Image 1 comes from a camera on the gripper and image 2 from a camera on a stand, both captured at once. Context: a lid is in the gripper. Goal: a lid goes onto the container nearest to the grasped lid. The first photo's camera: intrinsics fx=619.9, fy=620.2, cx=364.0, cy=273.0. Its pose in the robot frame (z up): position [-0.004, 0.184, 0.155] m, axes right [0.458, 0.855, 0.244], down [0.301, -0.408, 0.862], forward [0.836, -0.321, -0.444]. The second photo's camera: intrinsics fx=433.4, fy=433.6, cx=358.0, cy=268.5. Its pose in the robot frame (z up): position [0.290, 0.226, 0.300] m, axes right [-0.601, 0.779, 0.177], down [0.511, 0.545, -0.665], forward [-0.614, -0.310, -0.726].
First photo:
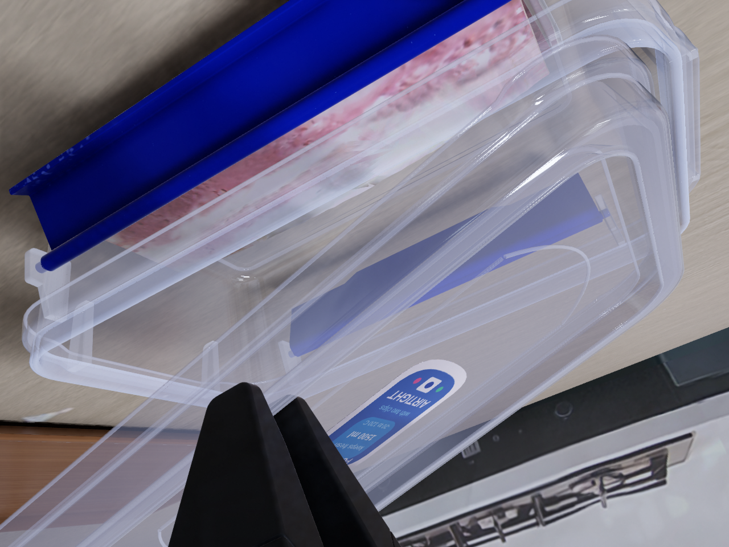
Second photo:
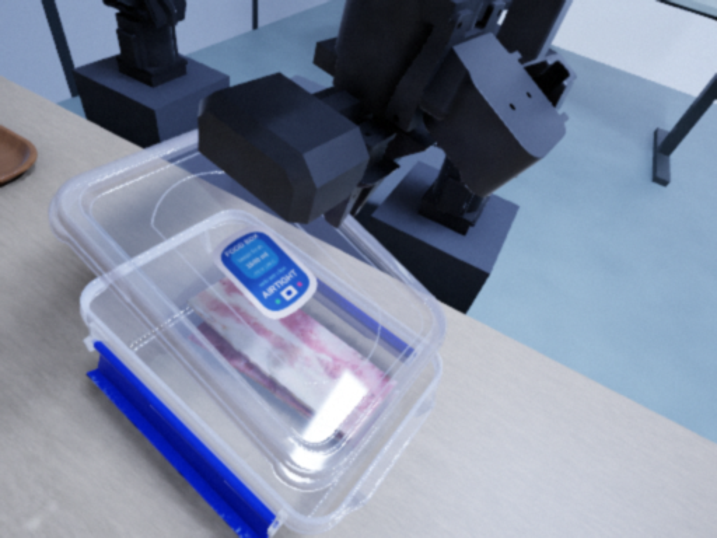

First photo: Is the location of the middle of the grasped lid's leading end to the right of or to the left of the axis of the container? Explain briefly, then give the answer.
Leading end at (363, 388), container at (383, 297)
Gap along the axis ≈ 30.4 mm
Pushed straight on, it lands at (340, 301)
Its miss has a component of 42.0 px left
Scale that way ≈ 3.0 px/mm
Offset = 42.0 / 3.0 = 14.0 mm
So: Left
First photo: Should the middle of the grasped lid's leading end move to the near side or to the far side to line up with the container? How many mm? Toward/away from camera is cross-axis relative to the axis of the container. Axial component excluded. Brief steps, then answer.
The first photo: leading end at (363, 388), container at (383, 297)
The second photo: leading end at (268, 276), container at (266, 327)
Let g be the gap along the axis, d the offset away from the first photo's camera, and s the offset to the right in the first photo
s ≈ -14.0 mm
In the first photo it looks 25.1 mm out along the axis: 0.92 g + 0.4 d + 0.01 s = 25.1
In the second photo it looks -0.1 mm across the axis (right is positive): -0.91 d + 0.41 s = -0.1
Solving: g = 30.1 mm, d = -6.2 mm
So: 6.2 mm to the far side
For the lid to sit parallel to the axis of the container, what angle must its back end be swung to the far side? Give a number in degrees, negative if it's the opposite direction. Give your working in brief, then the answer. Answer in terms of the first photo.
Leading end at (363, 388)
10 mm back along its center line: (378, 416)
If it were straight, that would be at (371, 420)
The difference has a component of 0.8 px to the near side
At about 0.8 px/mm, that's 0.8 / 0.8 = 1.0 mm
Its back end leans asin(1.0 / 10) = 6° that way, so its leading end points to the far side
So: 6
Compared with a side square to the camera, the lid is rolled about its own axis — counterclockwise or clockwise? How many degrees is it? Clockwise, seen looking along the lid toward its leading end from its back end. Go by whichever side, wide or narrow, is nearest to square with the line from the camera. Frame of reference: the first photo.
19° counterclockwise
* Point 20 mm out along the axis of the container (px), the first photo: (399, 352)
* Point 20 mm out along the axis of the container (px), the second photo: (267, 308)
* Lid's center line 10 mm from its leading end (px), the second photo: (272, 268)
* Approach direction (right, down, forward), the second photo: [-0.18, 0.66, 0.73]
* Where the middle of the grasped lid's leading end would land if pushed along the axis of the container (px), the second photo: (267, 307)
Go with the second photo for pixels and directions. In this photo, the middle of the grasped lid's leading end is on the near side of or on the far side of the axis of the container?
Far side
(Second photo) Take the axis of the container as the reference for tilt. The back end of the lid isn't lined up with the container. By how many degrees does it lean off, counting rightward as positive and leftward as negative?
+11°
